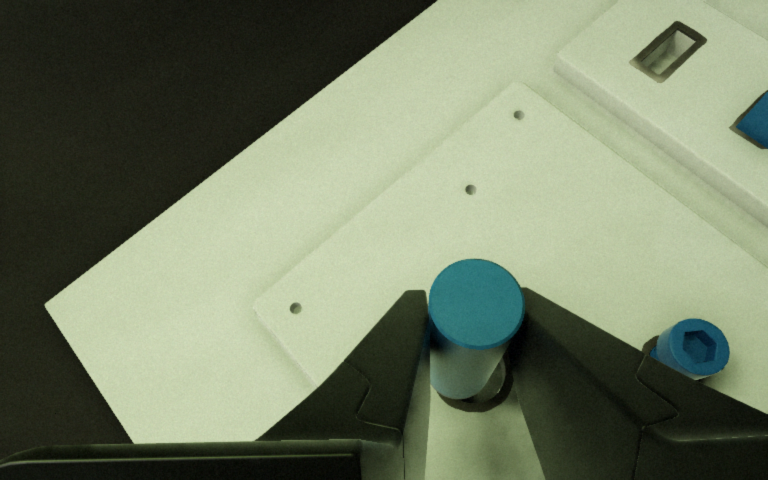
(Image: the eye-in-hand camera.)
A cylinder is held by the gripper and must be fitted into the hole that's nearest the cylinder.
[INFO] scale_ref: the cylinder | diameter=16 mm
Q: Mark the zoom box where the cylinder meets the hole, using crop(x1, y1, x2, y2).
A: crop(370, 290, 520, 440)
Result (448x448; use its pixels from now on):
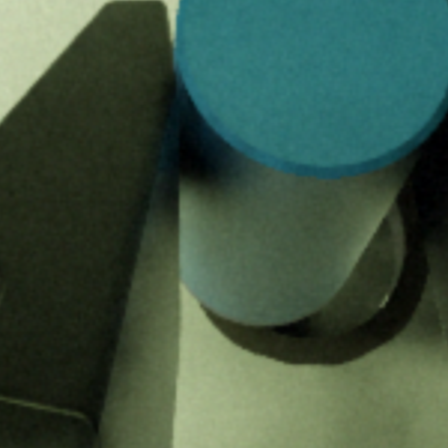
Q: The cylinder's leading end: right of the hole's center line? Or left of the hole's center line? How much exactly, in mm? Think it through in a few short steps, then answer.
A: Leading end at (259, 228), hole at (305, 236)
Gap along the axis ≈ 7.1 mm
Pushed straight in, it lands at (256, 241)
Its miss has a component of 49.6 px left
Scale that way ≈ 11.57 px/mm
Offset = 49.6 / 11.57 = 4.3 mm
Final answer: 4.3 mm left
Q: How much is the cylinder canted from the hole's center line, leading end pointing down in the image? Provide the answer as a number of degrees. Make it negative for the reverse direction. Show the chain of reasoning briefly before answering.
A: Leading end at (259, 228)
30 mm back along its center line: (290, 128)
If it were straight, that would be at (278, 154)
The difference has a component of 26.5 px up in the image
At about 15.01 px/mm, that's 26.5 / 15.01 = 1.8 mm
Its top leans asin(1.8 / 30) = 3° that way, so its leading end points down in the image
Final answer: 3
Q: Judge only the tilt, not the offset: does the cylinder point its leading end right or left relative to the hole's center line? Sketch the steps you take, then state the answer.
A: Leading end at (259, 228)
30 mm back along its center line: (290, 128)
If it were straight, that would be at (278, 154)
The difference has a component of 13.5 px right
At about 15.21 px/mm, that's 13.5 / 15.21 = 0.9 mm
Its top leans asin(0.9 / 30) = 2° that way, so its leading end points left
Final answer: left
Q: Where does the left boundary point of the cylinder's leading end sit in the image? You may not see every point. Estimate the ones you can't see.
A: (162, 228)
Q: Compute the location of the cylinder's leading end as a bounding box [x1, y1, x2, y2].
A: [162, 133, 357, 327]
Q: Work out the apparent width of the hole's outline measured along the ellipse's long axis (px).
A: 204
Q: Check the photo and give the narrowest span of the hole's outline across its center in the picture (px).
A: 193
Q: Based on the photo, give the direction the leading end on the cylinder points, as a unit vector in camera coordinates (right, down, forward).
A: [0.05, 0.43, 0.90]
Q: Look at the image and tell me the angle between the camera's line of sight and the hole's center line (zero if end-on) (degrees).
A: 10
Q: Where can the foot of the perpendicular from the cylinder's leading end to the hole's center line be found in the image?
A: (311, 223)
